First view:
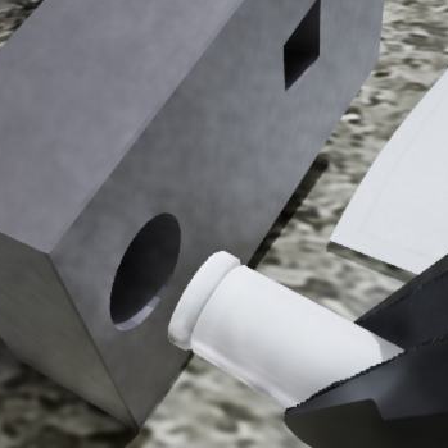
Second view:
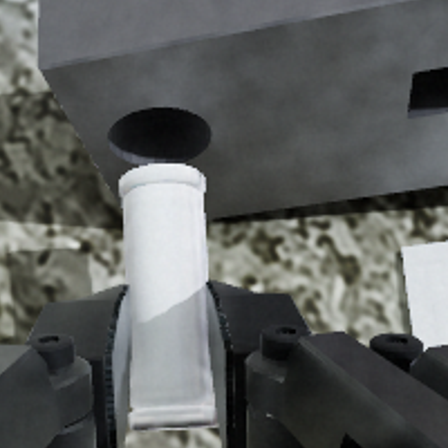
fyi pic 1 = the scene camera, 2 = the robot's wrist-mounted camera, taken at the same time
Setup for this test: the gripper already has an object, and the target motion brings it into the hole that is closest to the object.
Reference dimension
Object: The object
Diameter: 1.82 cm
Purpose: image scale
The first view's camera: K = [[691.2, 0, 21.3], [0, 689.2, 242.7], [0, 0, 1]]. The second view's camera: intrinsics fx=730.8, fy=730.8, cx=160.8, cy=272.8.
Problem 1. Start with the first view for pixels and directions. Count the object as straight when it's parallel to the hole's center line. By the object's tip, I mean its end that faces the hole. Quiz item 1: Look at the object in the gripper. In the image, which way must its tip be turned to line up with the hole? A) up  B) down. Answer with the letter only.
B
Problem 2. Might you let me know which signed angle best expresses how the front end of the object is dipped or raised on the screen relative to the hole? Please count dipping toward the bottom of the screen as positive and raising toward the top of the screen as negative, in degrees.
-6°
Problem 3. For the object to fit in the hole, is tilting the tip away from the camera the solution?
Yes
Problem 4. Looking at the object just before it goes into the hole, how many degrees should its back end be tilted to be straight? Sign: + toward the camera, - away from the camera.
+8°
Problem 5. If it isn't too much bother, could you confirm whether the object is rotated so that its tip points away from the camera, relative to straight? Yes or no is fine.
No
